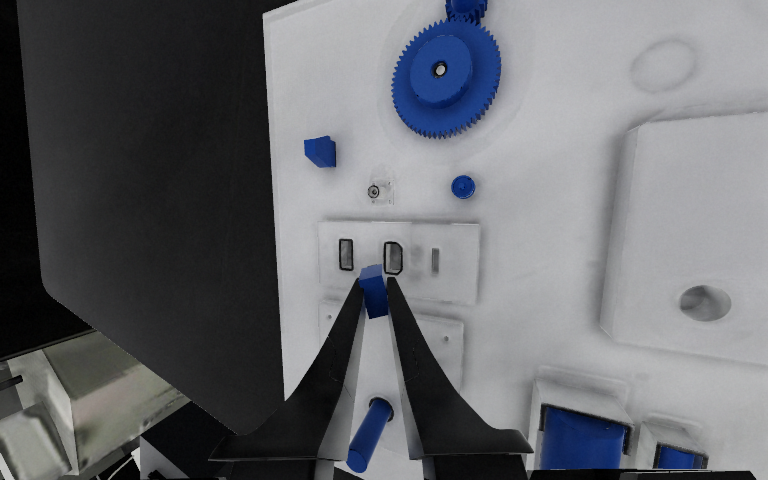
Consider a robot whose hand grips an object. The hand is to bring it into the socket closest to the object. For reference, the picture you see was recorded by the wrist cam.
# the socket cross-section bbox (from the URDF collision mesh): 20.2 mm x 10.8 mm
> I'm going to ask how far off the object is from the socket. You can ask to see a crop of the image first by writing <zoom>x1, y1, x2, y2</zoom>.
<zoom>310, 220, 410, 320</zoom>
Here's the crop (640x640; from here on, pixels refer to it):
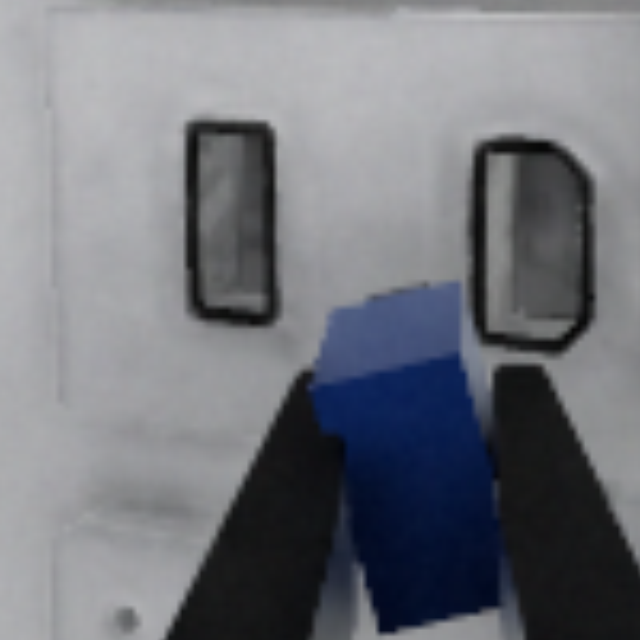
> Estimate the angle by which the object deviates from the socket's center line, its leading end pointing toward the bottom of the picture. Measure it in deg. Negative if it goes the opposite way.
-5
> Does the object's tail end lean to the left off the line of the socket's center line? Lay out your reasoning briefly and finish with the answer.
Leading end at (427, 369)
20 mm back along its center line: (421, 460)
If it were straight, that would be at (331, 435)
The difference has a component of 83.5 px to the right
At about 11.41 px/mm, that's 83.5 / 11.41 = 7.3 mm
Its tail end leans asin(7.3 / 20) = 21° that way, so its leading end points to the left
=> No
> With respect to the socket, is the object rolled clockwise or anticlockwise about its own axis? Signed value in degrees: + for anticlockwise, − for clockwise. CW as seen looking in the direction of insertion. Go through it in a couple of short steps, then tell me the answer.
Across its leading end, its midline runs from (387, 379) to (468, 360)
Matched to the socket, that would run from (386, 370) to (469, 369)
So it's rolled about 13° anticlockwise
=> 13
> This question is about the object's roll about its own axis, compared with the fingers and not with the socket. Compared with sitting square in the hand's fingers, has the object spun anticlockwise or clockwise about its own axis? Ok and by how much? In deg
Anticlockwise, 13°
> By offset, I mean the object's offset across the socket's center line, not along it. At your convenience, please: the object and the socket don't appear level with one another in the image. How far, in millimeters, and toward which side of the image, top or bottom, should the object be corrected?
Toward the top, 6.4 mm
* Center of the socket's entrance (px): (530, 247)
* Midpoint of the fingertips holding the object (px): (413, 398)
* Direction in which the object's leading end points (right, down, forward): [0.00, -0.21, 0.98]
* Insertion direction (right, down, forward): [0.36, -0.12, 0.92]
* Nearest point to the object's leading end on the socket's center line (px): (435, 302)
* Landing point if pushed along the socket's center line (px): (523, 305)
